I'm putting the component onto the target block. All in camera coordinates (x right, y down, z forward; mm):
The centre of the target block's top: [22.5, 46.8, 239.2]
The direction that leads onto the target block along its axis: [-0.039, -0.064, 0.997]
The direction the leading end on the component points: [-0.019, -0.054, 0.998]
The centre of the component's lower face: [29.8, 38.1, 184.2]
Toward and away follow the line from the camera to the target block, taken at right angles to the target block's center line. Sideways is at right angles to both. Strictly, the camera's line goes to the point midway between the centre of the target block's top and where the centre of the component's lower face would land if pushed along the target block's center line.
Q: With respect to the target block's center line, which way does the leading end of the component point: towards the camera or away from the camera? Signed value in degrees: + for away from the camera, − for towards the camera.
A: 1
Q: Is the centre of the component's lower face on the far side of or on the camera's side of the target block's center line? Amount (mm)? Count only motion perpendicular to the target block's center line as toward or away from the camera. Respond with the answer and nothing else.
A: 7.7 mm to the camera's side
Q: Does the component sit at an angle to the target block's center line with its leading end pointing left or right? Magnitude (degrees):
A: 1° right
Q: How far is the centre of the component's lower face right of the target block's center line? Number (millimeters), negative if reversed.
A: 10.8
